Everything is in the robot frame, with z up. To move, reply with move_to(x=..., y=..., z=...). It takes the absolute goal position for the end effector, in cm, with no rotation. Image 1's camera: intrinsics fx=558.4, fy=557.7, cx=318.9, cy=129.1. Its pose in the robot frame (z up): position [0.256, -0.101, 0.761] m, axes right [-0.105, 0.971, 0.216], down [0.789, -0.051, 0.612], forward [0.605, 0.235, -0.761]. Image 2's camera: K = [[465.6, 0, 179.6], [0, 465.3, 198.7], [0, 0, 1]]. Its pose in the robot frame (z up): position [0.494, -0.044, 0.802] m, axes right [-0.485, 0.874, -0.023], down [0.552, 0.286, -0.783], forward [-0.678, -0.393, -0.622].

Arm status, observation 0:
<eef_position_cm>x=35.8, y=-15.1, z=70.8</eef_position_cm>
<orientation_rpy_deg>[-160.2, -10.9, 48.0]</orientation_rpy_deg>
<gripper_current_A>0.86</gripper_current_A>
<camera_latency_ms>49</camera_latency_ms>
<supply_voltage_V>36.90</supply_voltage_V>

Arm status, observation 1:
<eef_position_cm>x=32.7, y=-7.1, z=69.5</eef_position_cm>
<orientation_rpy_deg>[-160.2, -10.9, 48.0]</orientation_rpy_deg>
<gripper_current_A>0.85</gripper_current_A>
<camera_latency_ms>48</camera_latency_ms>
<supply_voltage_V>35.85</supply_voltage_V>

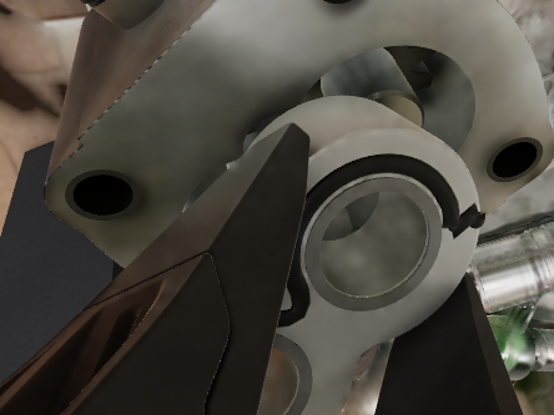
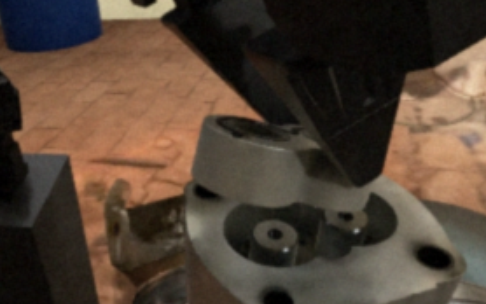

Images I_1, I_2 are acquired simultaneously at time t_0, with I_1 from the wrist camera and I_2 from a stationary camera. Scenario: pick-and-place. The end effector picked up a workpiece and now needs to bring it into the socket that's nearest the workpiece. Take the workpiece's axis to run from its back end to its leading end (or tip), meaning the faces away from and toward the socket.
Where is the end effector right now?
x=32.7, y=-7.1, z=69.5
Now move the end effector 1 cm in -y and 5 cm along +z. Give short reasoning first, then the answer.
Now at x=32.7, y=-7.1, z=69.5
Move by x=0.0, y=-1.0, z=5.0
x: 32.7 + 0.0 = 32.7
y: -7.1 - 1.0 = -8.1
z: 69.5 + 5.0 = 74.5
So: move_to(x=32.7, y=-8.1, z=74.5)
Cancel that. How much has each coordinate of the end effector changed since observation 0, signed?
x=-3.1, y=8.0, z=-1.3
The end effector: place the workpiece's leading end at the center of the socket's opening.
move_to(x=32.2, y=-5.7, z=67.9)
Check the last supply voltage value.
35.85 V
